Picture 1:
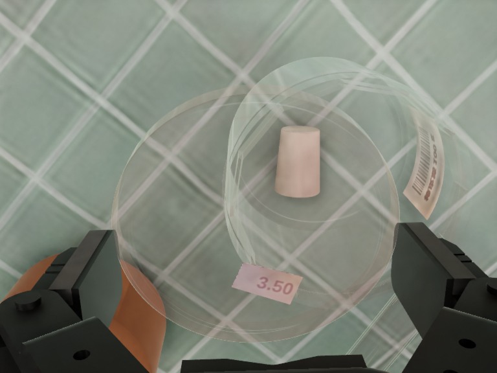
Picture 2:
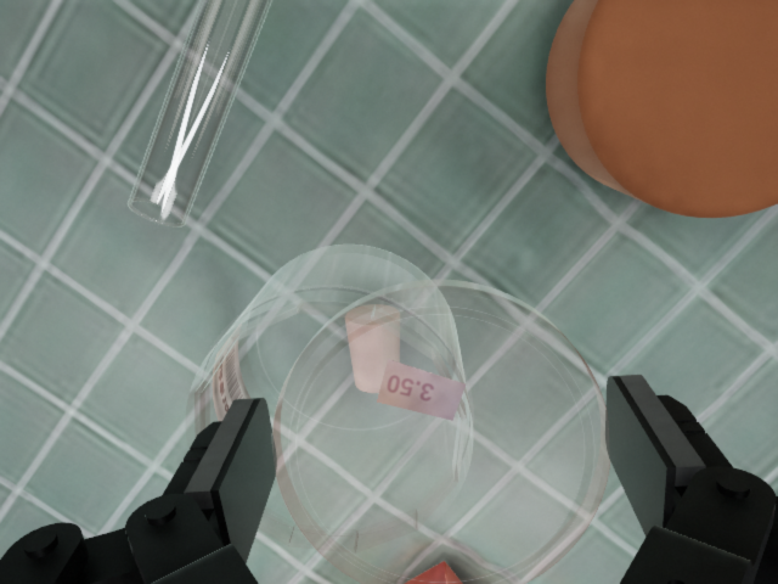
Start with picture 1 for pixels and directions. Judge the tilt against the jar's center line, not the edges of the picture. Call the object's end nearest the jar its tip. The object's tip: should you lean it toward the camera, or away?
away
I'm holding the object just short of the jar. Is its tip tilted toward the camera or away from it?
Toward the camera.
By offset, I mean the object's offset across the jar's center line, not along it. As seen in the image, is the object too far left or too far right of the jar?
Too far left
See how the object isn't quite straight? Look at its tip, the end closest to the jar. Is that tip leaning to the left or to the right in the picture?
Right
